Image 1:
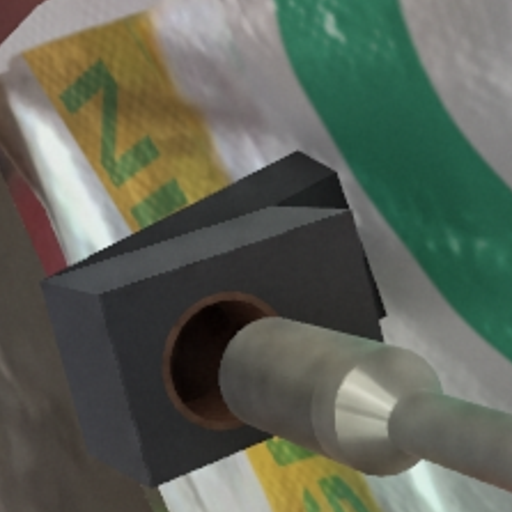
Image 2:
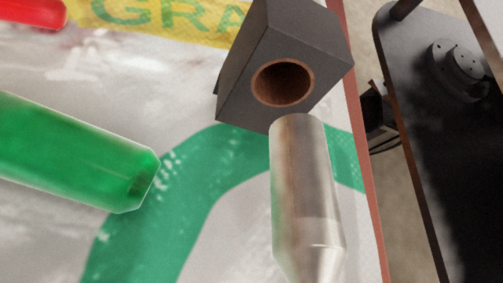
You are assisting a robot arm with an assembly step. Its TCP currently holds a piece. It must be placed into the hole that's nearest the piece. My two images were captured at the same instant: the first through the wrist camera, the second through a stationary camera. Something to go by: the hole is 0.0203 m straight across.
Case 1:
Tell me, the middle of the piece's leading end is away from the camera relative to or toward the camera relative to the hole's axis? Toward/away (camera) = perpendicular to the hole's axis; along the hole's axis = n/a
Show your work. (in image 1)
Image 1: leading end at (269, 371), hole at (228, 360)
Image 2: leading end at (295, 130), hole at (282, 85)
Let g be the gap along the axis, d the offset away from image 1's camera, and s the offset downward in image 1
s ≈ -0.1 mm
In image 1 it looks 6.4 mm out along the axis: 0.42 g + 0.91 d = 6.4
In image 2 it looks 14.1 mm out along the axis: 0.68 g + 0.26 d - 0.69 s = 14.1
Solving: g = 21.8 mm, d = -3.0 mm
Final answer: Toward
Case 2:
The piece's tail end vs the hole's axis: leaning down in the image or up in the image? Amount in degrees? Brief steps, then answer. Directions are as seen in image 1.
Leading end at (269, 371)
50 mm back along its center line: (444, 433)
If it were straight, that would be at (448, 423)
The difference has a component of 11.2 px down in the image
At about 8.5 px/mm, that's 11.2 / 8.5 = 1.3 mm
Its tail end leans asin(1.3 / 50) = 1° that way, so its leading end points up in the image
Final answer: 1 deg down
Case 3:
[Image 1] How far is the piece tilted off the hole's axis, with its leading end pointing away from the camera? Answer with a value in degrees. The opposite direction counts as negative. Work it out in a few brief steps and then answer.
Leading end at (269, 371)
50 mm back along its center line: (444, 433)
If it were straight, that would be at (448, 423)
The difference has a component of 1.2 px toward the camera
At about 6.93 px/mm, that's 1.2 / 6.93 = 0.2 mm
Its tail end leans asin(0.2 / 50) = 0° that way
Final answer: 0
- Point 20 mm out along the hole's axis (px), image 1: (280, 375)
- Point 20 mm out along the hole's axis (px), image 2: (286, 128)
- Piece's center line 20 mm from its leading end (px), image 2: (302, 189)
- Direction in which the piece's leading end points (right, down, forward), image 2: [0.01, -0.80, 0.60]
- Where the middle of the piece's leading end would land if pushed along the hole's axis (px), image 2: (289, 82)
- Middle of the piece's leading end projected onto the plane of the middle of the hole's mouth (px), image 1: (212, 355)
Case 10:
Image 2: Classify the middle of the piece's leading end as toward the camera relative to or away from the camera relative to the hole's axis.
Toward
